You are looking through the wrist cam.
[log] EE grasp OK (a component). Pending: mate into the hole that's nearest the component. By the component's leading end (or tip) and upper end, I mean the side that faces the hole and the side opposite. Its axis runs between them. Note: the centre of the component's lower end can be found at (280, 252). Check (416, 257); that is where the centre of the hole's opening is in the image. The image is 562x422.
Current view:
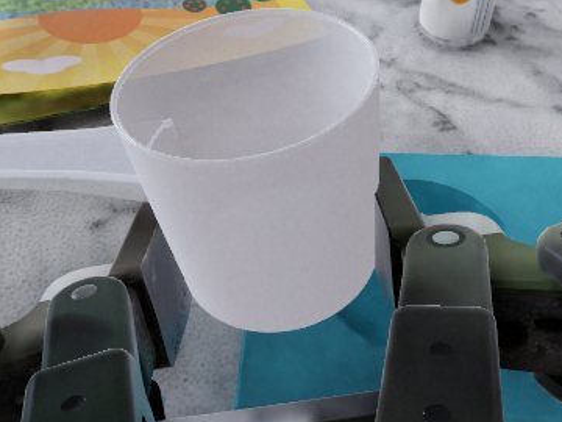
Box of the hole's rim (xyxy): [312, 179, 521, 354]
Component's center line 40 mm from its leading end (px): (250, 110)
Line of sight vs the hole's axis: 34°
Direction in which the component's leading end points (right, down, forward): [0.12, 0.69, 0.71]
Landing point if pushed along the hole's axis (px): (282, 267)
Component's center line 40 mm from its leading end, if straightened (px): (269, 125)
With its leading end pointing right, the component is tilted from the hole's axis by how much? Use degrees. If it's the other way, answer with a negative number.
+6
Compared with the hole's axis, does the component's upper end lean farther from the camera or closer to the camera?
Farther
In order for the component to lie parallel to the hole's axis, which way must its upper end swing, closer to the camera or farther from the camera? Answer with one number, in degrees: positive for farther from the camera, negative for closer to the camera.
-6
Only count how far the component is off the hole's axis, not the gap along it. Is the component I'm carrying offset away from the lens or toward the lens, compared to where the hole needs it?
It's offset toward the lens.
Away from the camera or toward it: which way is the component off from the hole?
toward
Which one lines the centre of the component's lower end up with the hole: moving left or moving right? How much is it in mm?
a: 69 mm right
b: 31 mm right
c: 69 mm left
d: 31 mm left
b
